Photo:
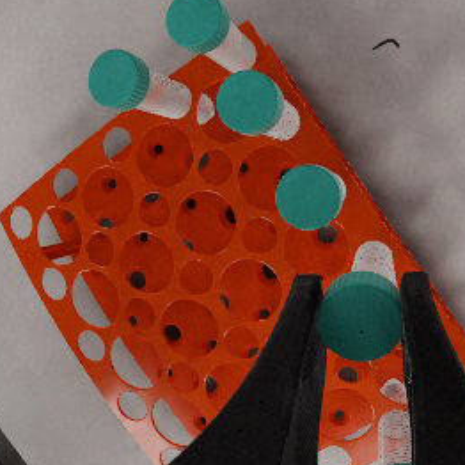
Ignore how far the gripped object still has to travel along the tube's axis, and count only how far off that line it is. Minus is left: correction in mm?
2.1 mm
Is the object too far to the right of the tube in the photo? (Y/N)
N
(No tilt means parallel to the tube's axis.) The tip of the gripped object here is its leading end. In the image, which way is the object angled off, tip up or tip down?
Tip up
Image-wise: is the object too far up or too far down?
Too far up
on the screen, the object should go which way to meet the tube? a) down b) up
a
